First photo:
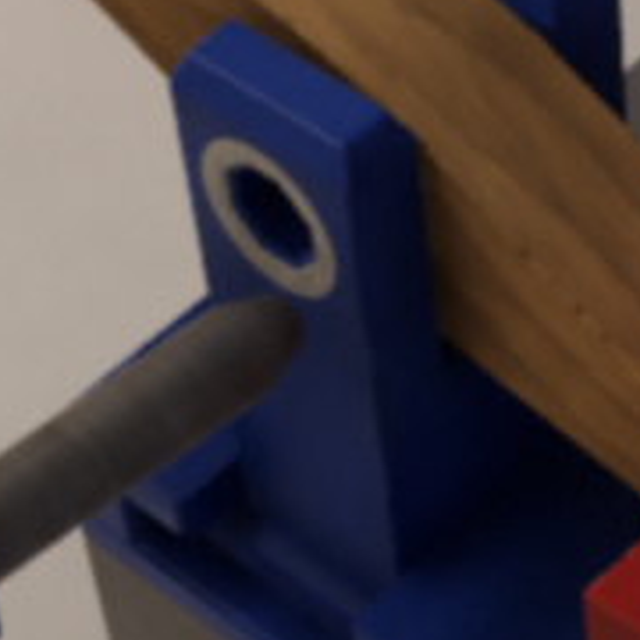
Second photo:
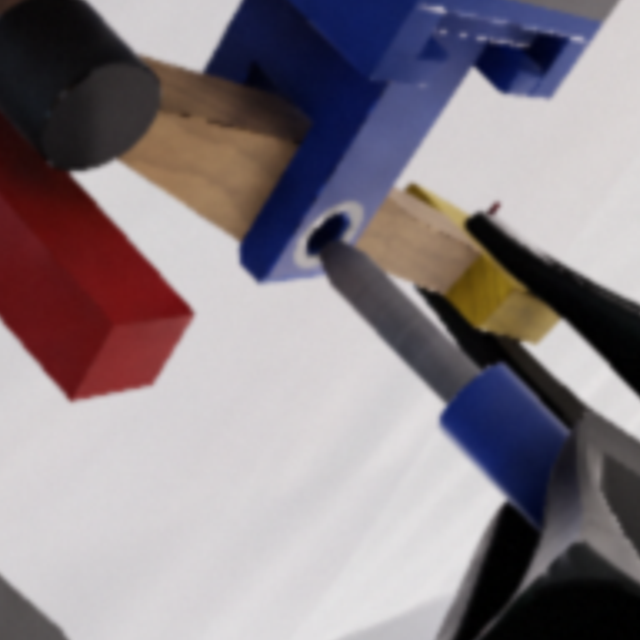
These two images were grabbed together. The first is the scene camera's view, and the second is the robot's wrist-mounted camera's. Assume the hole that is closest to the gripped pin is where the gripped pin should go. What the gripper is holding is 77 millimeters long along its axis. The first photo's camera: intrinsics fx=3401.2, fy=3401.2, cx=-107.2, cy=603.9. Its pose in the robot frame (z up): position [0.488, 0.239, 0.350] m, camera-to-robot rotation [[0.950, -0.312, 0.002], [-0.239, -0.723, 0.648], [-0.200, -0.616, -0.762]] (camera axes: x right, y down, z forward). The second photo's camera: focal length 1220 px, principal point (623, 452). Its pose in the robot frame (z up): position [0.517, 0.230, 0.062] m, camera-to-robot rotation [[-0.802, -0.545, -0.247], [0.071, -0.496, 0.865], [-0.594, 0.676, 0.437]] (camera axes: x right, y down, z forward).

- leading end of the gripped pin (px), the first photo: (288, 317)
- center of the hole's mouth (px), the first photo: (268, 218)
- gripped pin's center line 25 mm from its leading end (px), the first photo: (37, 491)
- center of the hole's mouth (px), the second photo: (328, 234)
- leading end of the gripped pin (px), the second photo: (328, 248)
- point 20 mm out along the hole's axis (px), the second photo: (405, 314)
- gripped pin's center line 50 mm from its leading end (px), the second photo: (536, 463)
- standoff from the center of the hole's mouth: 5.2 mm
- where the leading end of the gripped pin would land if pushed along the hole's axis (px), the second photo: (307, 227)
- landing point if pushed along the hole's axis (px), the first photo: (336, 278)
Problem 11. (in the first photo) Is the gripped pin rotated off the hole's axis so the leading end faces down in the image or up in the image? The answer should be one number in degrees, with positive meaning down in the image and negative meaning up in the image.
4
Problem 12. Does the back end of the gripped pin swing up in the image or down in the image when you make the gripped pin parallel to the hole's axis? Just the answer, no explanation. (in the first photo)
down
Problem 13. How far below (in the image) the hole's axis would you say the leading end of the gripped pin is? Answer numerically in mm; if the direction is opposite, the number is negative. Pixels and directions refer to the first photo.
7.0
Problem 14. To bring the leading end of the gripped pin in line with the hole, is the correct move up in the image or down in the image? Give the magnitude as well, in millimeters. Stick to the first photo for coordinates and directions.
up, 7.0 mm
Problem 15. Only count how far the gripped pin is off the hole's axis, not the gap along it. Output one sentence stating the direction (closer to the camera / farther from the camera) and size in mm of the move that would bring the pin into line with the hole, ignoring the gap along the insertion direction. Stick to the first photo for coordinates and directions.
Move it 2.7 mm farther from the camera.
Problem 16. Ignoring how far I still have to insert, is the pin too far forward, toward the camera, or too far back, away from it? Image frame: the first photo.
It's too far forward.
